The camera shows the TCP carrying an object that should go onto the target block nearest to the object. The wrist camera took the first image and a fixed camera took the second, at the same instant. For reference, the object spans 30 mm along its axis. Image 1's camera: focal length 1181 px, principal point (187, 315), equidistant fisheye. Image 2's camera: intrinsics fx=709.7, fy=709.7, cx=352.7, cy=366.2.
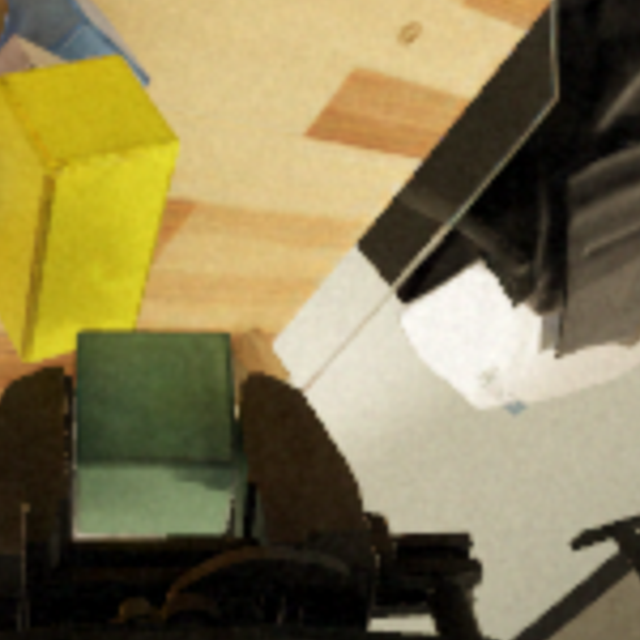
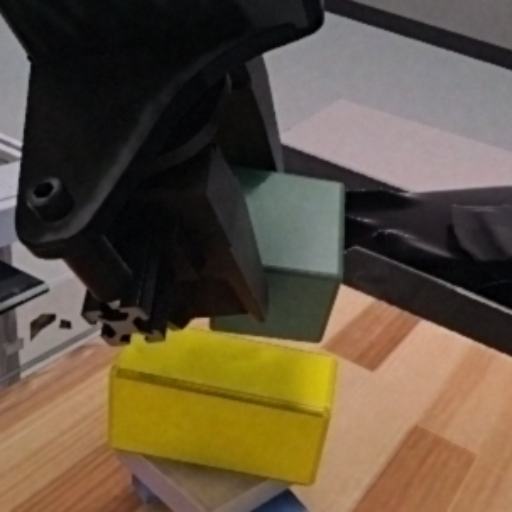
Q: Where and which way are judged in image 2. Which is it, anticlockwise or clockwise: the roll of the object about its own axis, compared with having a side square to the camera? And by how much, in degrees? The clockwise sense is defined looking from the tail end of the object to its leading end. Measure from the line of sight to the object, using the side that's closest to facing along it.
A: Anticlockwise, 5°
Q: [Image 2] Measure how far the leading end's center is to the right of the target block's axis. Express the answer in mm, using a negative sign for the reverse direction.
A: 7.4
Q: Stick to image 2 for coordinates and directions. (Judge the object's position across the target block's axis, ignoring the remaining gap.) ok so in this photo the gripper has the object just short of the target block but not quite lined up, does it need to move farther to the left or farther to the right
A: farther to the left
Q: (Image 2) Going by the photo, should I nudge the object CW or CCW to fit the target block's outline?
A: Nudge it 8° CW.
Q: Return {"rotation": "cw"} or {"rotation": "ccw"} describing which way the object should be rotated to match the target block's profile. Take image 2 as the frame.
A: {"rotation": "cw"}
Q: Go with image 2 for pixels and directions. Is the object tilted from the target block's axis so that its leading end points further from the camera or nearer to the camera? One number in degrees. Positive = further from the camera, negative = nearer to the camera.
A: 25
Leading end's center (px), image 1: (150, 370)
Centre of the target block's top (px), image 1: (98, 263)
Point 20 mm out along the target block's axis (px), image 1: (142, 335)
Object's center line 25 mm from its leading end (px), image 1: (153, 480)
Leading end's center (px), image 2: (269, 292)
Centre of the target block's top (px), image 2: (231, 361)
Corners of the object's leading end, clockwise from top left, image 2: (220, 240), (325, 255), (321, 346), (207, 332)
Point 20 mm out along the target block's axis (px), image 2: (239, 300)
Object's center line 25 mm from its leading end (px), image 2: (280, 231)
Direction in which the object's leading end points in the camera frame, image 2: [-0.21, 0.48, 0.85]
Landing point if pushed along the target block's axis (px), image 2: (258, 363)
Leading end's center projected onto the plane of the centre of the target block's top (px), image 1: (100, 284)
